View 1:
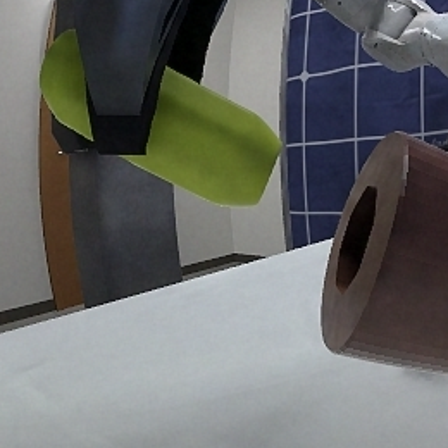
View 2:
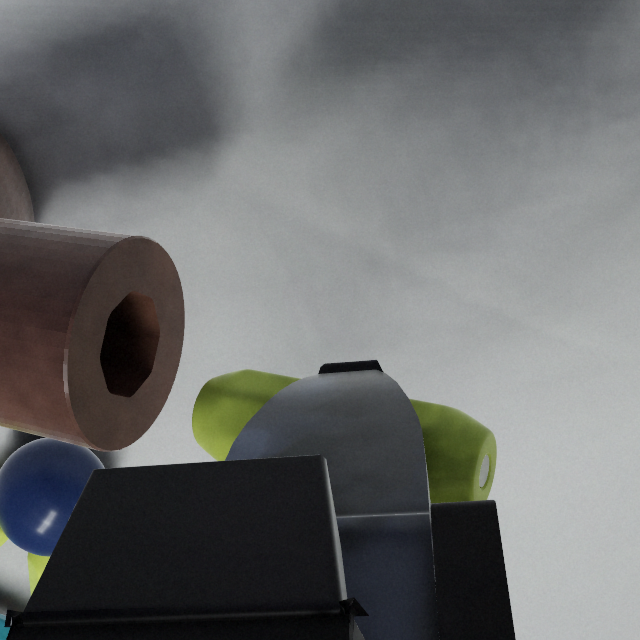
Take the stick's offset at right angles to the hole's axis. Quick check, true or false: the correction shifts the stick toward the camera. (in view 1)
True

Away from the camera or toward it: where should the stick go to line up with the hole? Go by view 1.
Toward it

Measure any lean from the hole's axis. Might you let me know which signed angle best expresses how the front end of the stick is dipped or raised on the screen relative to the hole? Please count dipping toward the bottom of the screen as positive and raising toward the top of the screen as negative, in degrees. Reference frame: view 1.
+3°

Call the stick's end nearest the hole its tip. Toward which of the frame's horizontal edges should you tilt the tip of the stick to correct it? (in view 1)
Toward the top edge

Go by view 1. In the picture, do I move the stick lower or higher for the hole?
Move it lower in the picture.

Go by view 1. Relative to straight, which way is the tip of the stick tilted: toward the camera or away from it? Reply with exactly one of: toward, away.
away
